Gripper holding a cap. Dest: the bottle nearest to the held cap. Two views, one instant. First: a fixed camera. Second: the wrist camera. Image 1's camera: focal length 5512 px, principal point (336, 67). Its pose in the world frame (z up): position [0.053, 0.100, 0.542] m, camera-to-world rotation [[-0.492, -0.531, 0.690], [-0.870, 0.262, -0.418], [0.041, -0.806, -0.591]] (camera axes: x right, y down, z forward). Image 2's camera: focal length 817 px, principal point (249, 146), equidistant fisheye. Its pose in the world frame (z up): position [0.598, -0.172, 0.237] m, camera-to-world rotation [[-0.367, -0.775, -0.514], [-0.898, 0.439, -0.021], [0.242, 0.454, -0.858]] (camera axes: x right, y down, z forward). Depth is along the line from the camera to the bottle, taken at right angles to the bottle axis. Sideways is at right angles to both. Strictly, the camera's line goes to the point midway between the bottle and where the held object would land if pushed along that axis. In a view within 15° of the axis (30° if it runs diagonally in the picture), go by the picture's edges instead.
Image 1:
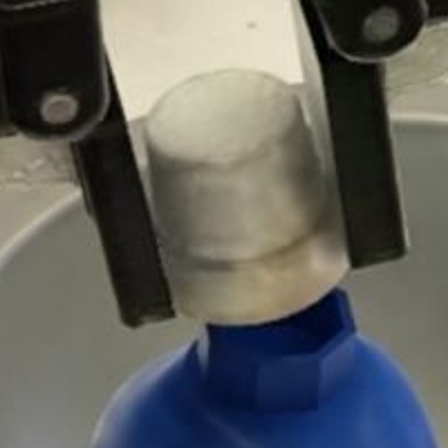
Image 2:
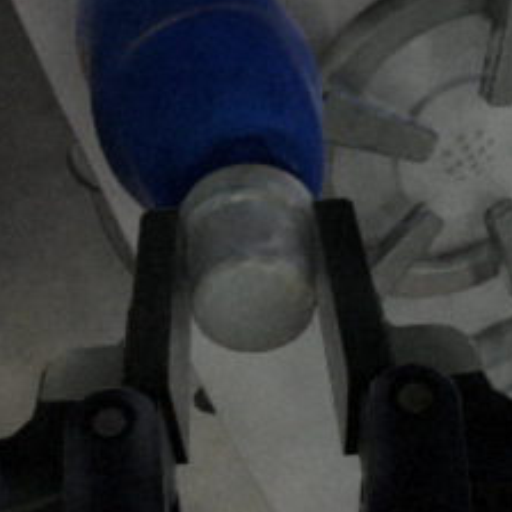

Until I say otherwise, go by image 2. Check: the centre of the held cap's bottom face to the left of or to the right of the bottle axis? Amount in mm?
Left, 3 mm

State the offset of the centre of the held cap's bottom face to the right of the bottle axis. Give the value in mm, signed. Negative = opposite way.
-3

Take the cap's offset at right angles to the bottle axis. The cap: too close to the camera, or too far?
Too close

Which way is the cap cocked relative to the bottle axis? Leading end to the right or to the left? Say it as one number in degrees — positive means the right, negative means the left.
11

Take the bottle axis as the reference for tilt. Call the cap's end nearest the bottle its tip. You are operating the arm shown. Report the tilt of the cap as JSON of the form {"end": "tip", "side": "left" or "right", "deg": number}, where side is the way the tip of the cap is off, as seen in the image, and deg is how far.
{"end": "tip", "side": "right", "deg": 11}
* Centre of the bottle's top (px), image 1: (277, 314)
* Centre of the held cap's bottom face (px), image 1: (254, 262)
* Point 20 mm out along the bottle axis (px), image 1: (283, 187)
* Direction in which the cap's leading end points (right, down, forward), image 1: [0.15, 0.78, 0.60]
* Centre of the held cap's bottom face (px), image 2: (248, 224)
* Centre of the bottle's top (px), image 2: (254, 200)
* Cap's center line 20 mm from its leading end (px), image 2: (254, 295)
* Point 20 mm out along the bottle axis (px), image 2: (284, 262)
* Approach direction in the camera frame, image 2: [-0.24, -0.45, 0.86]
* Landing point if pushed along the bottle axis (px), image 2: (237, 200)
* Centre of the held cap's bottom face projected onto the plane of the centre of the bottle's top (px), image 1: (252, 313)
